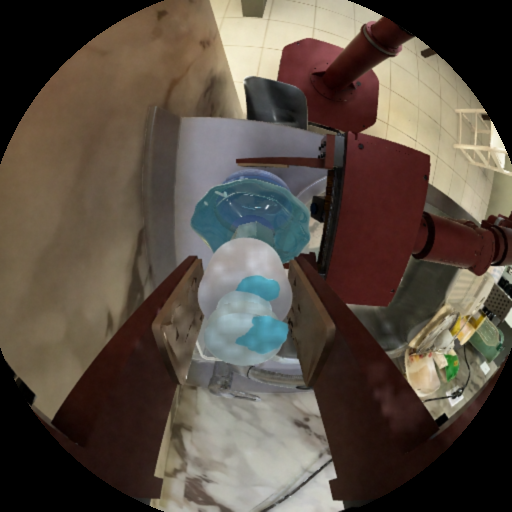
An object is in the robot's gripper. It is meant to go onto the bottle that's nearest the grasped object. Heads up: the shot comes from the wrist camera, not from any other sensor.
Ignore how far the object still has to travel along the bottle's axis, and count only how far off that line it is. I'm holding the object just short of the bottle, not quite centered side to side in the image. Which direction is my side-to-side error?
Leftward.

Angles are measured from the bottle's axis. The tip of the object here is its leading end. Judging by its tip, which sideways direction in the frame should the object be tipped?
Right

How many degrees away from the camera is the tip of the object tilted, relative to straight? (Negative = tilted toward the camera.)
7°
